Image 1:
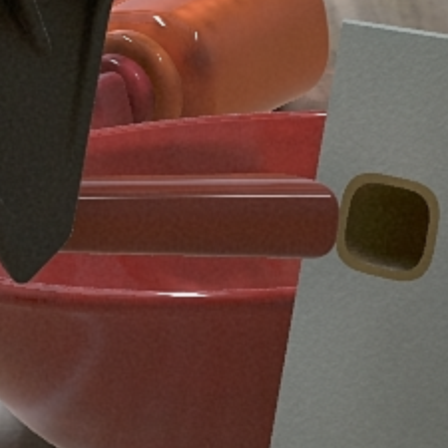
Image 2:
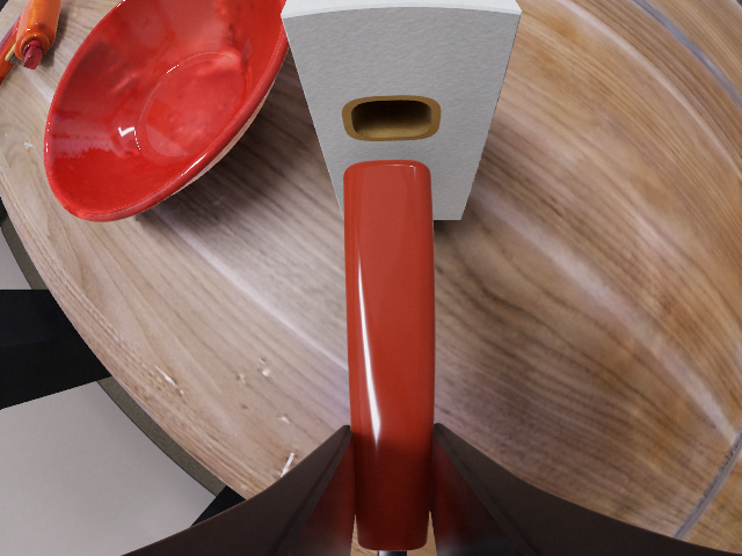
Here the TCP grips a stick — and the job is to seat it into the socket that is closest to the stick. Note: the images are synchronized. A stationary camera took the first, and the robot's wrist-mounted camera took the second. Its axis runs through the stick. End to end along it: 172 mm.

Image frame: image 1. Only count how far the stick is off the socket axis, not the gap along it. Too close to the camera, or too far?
Too far.
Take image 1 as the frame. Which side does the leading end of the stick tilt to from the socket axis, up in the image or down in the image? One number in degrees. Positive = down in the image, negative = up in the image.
-6
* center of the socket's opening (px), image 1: x=386, y=226
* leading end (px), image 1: x=311, y=216
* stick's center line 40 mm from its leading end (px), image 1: x=124, y=218
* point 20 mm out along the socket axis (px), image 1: x=299, y=215
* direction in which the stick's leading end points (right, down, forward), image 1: [0.78, -0.01, 0.63]
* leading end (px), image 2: x=386, y=166
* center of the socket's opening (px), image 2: x=391, y=119
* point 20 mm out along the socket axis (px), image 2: x=393, y=180
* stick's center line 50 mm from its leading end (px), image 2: x=392, y=387
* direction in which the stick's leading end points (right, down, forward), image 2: [-0.01, -0.98, 0.21]
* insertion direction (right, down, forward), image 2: [0.01, -0.95, 0.31]
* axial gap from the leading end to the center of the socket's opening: 15.9 mm
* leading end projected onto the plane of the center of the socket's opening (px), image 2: x=385, y=119
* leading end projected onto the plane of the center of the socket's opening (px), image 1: x=380, y=225
